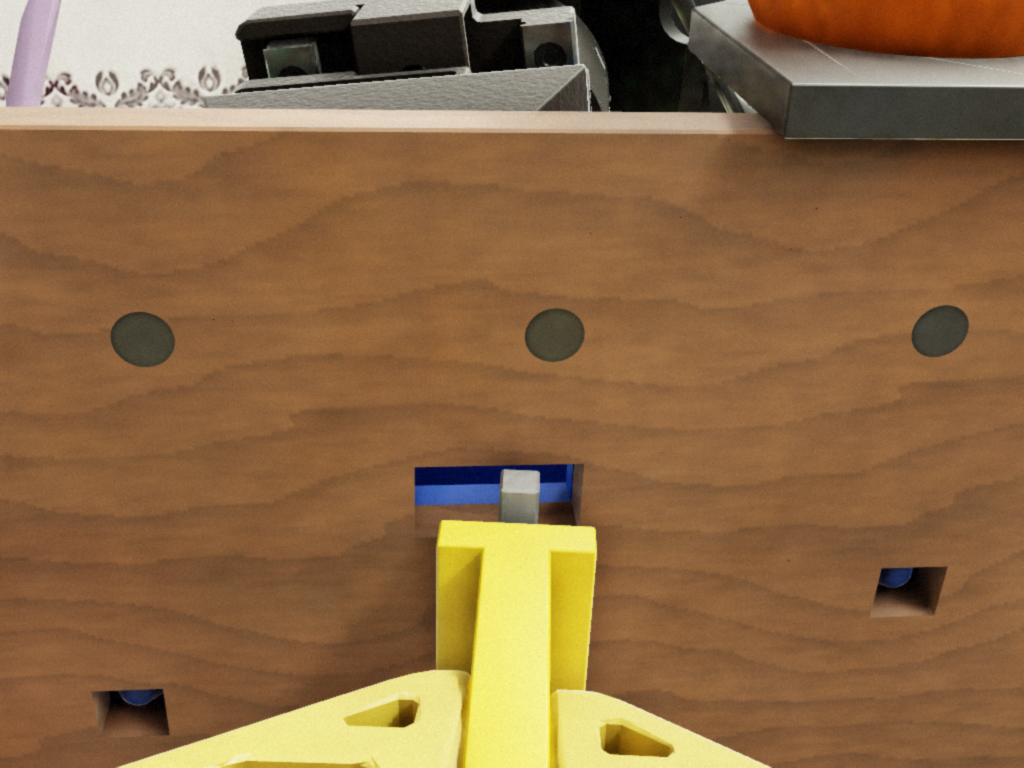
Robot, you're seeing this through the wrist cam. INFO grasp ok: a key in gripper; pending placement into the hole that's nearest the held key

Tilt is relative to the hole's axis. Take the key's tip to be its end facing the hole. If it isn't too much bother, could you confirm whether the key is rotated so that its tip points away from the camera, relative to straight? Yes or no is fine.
Yes
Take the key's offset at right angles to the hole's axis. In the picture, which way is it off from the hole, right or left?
right
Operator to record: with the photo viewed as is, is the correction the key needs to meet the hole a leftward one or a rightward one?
Leftward
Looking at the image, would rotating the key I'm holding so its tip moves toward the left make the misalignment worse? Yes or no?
No
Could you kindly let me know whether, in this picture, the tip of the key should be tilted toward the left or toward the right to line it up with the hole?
The tip should be tilted toward the left.
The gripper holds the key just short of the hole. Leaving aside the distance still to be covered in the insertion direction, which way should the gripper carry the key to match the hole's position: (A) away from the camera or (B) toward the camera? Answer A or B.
B
